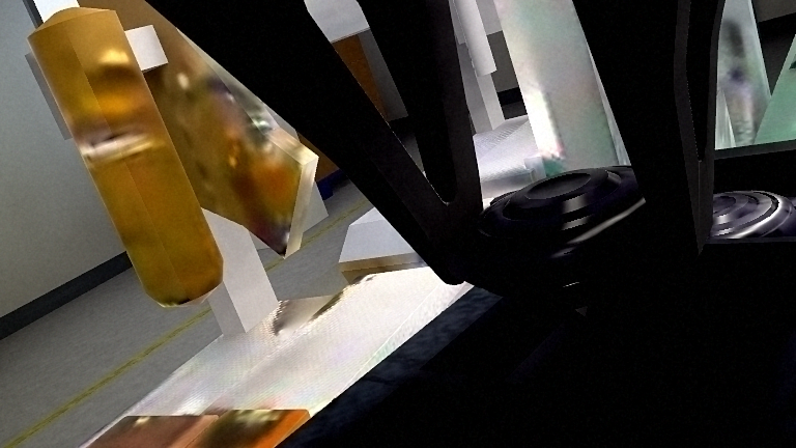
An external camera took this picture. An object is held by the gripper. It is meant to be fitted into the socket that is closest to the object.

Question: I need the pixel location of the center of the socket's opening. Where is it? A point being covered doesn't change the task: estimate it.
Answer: x=625, y=307
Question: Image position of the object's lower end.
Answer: x=576, y=249
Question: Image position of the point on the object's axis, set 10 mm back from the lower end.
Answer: x=561, y=200
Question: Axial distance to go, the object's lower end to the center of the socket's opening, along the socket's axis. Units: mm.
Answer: 21 mm
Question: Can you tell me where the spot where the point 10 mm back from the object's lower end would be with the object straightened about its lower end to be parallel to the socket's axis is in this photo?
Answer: x=561, y=199
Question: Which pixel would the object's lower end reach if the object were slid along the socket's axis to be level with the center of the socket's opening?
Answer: x=606, y=351
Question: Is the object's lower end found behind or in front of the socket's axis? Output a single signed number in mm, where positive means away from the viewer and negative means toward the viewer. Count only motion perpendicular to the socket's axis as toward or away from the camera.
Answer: -17
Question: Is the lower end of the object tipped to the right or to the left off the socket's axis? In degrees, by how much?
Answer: Right, 0.2°
